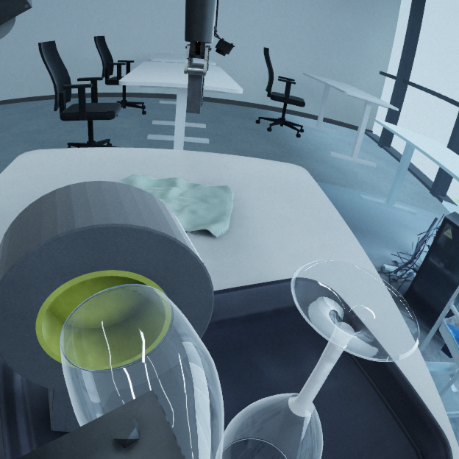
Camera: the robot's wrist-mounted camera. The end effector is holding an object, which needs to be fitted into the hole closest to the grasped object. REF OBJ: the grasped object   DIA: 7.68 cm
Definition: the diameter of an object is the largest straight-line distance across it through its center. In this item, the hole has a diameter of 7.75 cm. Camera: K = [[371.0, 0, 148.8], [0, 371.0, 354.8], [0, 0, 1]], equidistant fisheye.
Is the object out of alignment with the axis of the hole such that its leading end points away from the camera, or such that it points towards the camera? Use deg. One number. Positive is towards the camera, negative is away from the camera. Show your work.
If it were straight, the object would be seen about 46° from end-on
It's seen about 49° from end-on
Its tail end leans 49 - 46 = 3° away from the camera, so its leading end points towards the camera
Final answer: 3

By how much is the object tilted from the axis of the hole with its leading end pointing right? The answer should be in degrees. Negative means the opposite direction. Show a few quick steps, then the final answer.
Leading end at (118, 331)
30 mm back along its center line: (135, 369)
If it were straight, that would be at (127, 370)
The difference has a component of 8.0 px right
At about 1.84 px/mm, that's 8.0 / 1.84 = 4.3 mm
Its tail end leans asin(4.3 / 30) = 8° that way, so its leading end points left
Final answer: -8

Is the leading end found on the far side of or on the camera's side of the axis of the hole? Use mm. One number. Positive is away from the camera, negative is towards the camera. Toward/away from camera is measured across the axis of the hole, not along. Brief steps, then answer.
Leading end at (118, 331), hole at (104, 326)
Gap along the axis ≈ 10.5 mm
Pushed straight in, it lands at (115, 319)
Its miss has a component of 4.6 px towards the camera
Scale that way ≈ 1.15 px/mm
Offset = 4.6 / 1.15 = 4.0 mm
Final answer: -4.0
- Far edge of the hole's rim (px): (113, 364)
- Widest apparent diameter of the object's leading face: 119 px
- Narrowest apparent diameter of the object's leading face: 78 px
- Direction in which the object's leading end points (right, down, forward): [-0.36, -0.73, 0.58]
